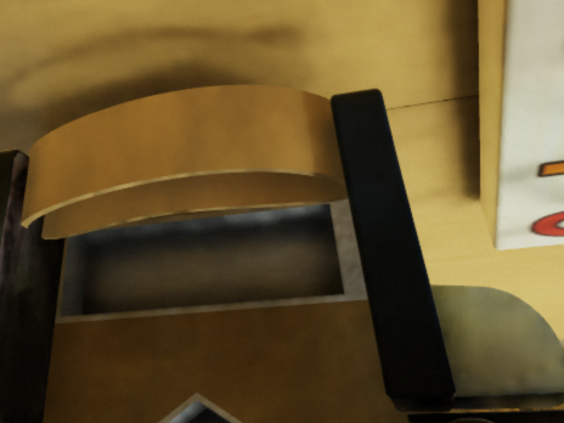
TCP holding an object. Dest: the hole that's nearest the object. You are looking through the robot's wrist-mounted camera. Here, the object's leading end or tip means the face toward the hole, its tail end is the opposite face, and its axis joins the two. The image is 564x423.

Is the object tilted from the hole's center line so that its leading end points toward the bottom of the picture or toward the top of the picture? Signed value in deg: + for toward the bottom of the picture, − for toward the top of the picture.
0
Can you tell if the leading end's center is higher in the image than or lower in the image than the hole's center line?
higher
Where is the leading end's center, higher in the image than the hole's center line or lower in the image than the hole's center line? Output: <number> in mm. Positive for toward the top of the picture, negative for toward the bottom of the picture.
4
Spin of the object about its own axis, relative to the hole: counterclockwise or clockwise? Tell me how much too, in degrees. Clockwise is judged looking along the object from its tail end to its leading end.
counterclockwise, 1°
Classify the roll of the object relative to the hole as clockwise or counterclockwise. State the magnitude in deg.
counterclockwise, 1°
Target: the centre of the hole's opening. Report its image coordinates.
[193, 260]
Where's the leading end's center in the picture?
[188, 182]
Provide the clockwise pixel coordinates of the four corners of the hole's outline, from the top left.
[68, 233], [329, 203], [344, 294], [60, 316]
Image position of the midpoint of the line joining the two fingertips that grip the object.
[181, 130]
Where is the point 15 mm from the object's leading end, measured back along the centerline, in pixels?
[158, 147]
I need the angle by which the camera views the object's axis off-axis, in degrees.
26°
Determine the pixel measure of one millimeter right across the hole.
4.6
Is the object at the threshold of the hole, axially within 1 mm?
no
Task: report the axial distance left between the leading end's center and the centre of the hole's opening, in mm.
33 mm
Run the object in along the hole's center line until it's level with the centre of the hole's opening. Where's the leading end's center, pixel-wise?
[234, 237]
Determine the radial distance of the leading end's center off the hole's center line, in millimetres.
10 mm
